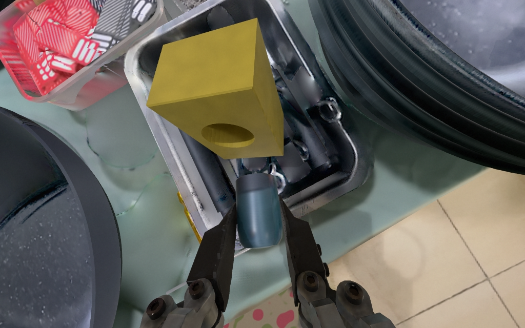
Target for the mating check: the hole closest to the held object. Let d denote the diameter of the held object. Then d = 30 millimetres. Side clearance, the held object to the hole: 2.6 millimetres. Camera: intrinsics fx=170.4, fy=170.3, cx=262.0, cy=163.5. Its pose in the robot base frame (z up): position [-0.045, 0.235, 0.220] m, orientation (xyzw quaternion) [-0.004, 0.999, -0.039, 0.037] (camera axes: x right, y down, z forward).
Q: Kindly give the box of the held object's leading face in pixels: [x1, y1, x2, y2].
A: [235, 172, 275, 184]

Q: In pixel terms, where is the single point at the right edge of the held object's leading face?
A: (275, 178)

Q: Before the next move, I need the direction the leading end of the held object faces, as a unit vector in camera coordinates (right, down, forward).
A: [-0.10, -0.93, 0.36]

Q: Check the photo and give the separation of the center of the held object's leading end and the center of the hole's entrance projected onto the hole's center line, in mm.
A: 24.0 mm

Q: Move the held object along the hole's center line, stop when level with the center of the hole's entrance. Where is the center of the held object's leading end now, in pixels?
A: (257, 149)

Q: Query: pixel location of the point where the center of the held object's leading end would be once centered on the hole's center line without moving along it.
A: (224, 171)

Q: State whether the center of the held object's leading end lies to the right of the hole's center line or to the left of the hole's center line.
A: right

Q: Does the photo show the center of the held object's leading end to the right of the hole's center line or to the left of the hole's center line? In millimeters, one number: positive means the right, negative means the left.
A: +21.2

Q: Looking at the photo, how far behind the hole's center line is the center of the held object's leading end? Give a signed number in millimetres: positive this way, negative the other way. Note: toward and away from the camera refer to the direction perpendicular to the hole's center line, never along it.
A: +17.2

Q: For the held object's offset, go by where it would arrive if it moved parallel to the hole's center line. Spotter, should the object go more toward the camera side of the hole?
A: Yes

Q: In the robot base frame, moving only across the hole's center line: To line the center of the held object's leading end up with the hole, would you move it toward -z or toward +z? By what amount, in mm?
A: +z, 20.6 mm

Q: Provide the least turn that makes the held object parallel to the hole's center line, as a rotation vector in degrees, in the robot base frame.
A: [-3, 2, -8]

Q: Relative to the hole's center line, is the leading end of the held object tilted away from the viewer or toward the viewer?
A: away

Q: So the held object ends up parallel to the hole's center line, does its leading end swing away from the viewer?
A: no

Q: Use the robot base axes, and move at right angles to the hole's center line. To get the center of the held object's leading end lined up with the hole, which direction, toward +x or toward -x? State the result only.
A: +x

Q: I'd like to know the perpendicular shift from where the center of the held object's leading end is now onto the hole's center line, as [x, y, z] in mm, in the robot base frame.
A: [17.3, -5.0, 20.6]
